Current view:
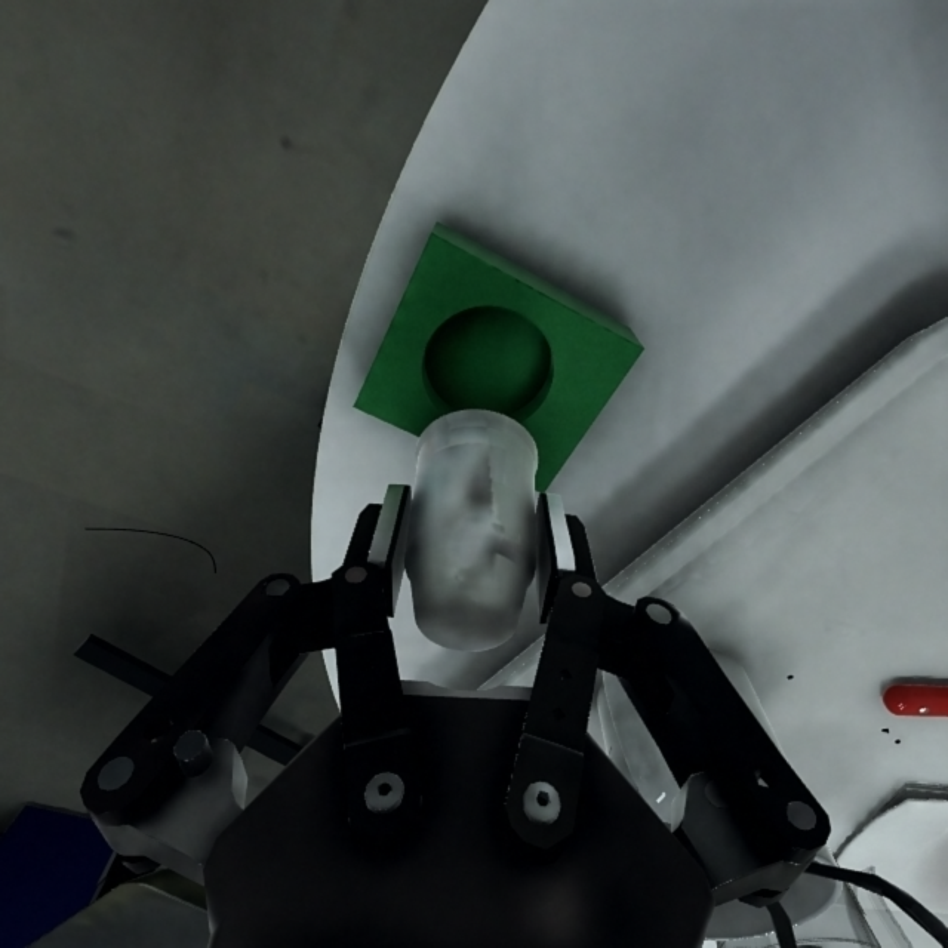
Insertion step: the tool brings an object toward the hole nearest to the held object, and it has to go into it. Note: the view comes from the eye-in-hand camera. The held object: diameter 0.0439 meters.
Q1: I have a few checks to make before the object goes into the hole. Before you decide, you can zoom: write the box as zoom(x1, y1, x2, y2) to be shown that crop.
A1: zoom(280, 210, 790, 720)
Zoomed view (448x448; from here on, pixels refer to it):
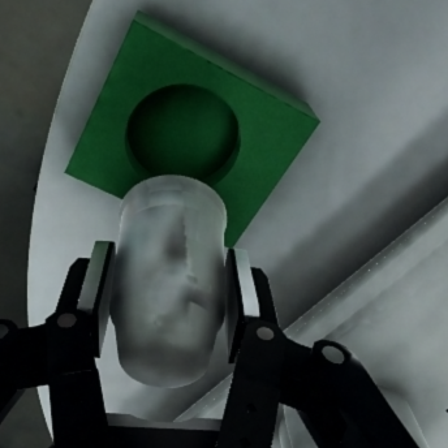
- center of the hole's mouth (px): (182, 142)
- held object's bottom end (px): (172, 216)
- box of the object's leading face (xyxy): [119, 173, 226, 253]
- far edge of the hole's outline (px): (181, 194)
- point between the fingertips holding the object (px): (170, 258)
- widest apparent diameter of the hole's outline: 116 px
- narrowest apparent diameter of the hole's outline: 110 px
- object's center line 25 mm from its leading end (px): (170, 261)
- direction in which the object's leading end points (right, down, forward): [0.04, -0.69, 0.73]
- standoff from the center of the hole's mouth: 9 mm
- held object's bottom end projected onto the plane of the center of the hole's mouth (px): (173, 205)
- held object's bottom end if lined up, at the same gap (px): (182, 151)
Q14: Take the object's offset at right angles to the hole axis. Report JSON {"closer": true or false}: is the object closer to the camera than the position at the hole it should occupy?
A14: {"closer": false}
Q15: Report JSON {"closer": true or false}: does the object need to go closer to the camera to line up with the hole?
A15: {"closer": true}
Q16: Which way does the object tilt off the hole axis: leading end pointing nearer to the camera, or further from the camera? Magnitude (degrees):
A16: nearer, 12°
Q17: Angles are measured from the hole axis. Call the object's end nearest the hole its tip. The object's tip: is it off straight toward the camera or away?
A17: Toward, by 12°.
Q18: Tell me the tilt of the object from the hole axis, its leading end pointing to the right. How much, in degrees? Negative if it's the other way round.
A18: 1
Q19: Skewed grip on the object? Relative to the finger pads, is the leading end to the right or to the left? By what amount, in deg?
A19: 0°
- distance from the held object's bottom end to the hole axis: 29 mm
